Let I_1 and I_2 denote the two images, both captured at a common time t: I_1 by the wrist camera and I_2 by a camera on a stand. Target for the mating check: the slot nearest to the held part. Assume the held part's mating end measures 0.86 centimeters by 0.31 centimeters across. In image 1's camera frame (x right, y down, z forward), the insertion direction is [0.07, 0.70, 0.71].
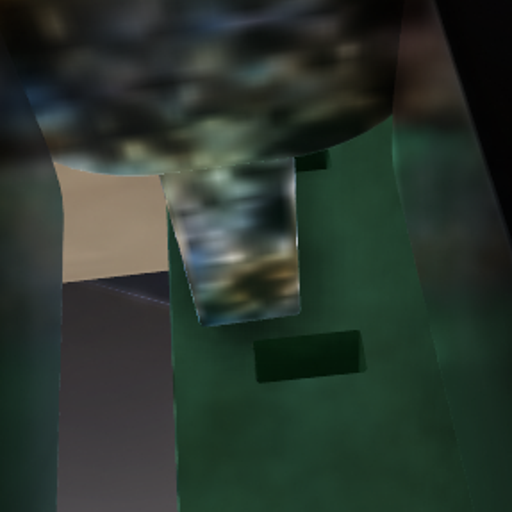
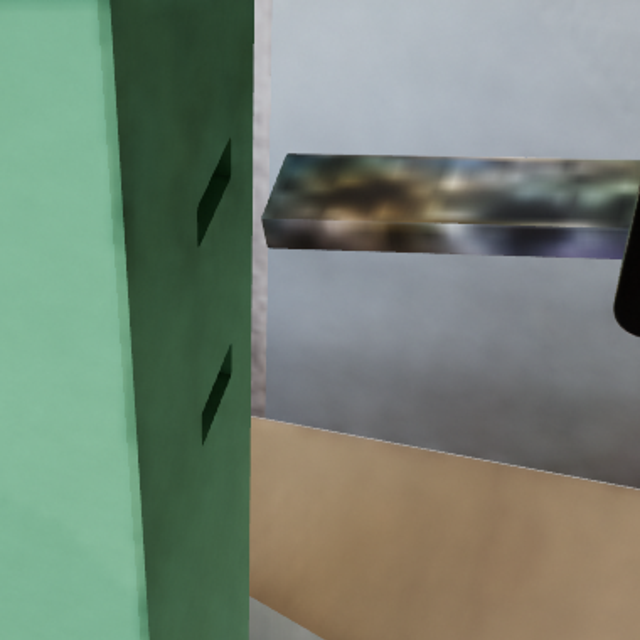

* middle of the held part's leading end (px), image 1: x=248, y=303
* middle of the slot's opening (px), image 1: x=308, y=356
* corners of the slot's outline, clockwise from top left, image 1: x=251, y=340, x=360, y=329, x=367, y=371, x=255, y=383
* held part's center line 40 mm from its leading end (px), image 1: x=213, y=47
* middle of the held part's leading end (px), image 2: x=276, y=200
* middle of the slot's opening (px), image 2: x=214, y=192
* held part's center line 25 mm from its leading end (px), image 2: x=590, y=209
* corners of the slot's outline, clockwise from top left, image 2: x=230, y=135, x=231, y=176, x=197, y=250, x=196, y=208
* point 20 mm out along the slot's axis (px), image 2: x=470, y=239
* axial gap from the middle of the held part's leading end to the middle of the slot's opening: 3.8 mm
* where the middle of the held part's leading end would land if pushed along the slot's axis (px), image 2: x=230, y=191
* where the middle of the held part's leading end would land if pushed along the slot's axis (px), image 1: x=251, y=326
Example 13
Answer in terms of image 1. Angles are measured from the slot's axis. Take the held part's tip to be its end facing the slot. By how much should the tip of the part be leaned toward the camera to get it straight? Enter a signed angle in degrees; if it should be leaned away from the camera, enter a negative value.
11°
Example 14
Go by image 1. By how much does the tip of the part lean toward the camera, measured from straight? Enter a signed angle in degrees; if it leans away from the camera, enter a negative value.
-11°
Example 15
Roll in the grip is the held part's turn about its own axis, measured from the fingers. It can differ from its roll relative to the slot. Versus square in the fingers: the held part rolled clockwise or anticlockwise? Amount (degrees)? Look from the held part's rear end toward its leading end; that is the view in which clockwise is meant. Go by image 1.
anticlockwise, 1°
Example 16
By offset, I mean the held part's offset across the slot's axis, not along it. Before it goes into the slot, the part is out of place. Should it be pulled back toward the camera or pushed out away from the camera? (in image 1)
Pulled back
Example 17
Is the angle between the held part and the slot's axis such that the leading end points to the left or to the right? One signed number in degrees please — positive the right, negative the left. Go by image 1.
0
